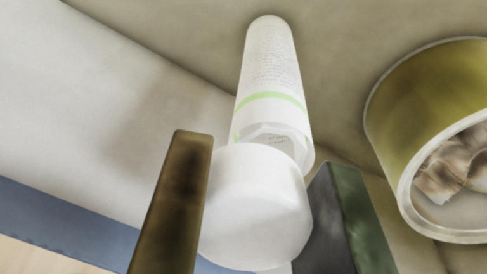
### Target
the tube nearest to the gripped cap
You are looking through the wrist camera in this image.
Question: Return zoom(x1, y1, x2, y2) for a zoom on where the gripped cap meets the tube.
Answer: zoom(130, 64, 340, 274)
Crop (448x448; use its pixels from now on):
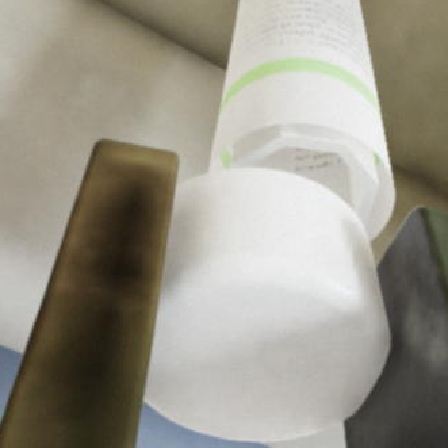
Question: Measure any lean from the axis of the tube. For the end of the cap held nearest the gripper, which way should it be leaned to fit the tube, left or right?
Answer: left
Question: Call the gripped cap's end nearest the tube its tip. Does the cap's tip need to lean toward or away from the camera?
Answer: It needs to lean toward the camera.
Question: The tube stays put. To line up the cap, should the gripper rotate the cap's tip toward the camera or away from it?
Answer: Rotate the tip 4° toward the camera.
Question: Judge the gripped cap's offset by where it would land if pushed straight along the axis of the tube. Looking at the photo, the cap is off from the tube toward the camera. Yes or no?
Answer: Yes
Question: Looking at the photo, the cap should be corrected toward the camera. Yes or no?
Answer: No
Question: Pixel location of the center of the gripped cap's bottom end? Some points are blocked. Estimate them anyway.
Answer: [253, 260]
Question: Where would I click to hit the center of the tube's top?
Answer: [299, 198]
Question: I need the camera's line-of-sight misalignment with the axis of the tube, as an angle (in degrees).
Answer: 41
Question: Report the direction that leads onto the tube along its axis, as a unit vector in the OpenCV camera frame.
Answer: [0.06, -0.60, 0.80]
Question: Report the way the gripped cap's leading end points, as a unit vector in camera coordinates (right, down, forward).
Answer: [0.01, -0.55, 0.84]
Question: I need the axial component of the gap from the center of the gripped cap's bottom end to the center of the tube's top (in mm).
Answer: 14.3
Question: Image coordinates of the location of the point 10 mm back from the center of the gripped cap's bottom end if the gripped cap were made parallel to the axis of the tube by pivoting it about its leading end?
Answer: [249, 338]
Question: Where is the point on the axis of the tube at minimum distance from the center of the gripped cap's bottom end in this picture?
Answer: [301, 285]
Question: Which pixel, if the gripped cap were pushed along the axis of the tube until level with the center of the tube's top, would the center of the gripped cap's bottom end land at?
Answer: [258, 175]
